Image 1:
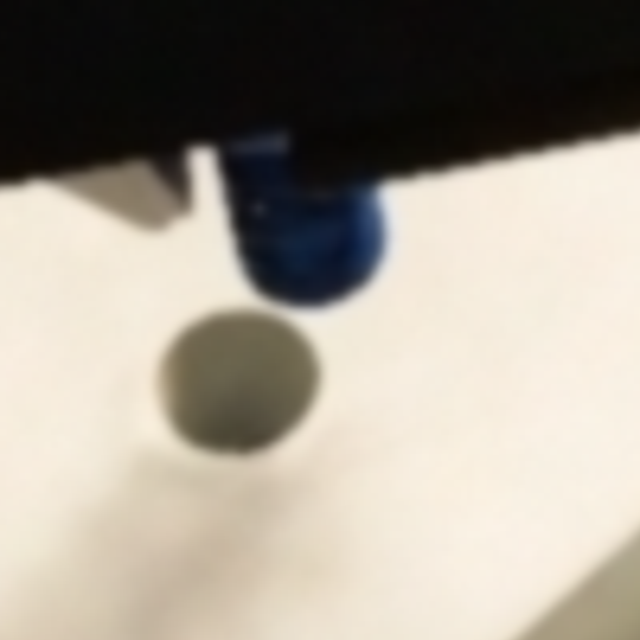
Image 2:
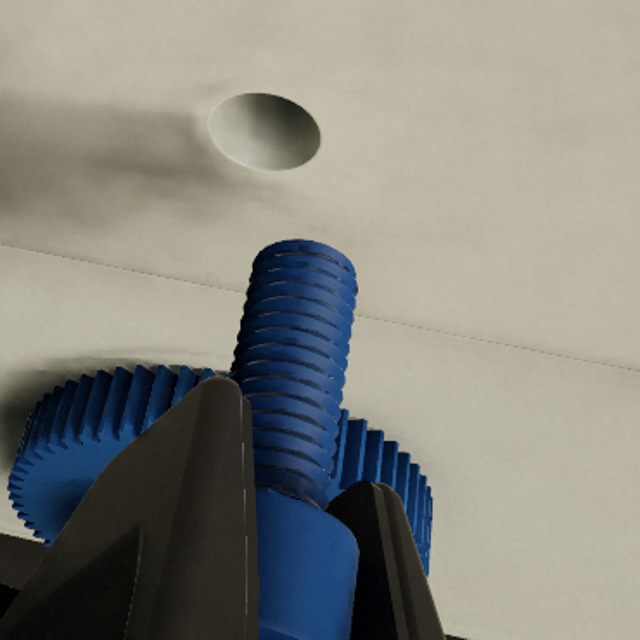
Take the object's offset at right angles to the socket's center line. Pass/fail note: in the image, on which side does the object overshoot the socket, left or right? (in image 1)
Right
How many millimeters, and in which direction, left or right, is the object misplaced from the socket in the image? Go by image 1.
6 mm, right
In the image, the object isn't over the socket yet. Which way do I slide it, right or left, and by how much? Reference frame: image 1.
Left, 6 mm
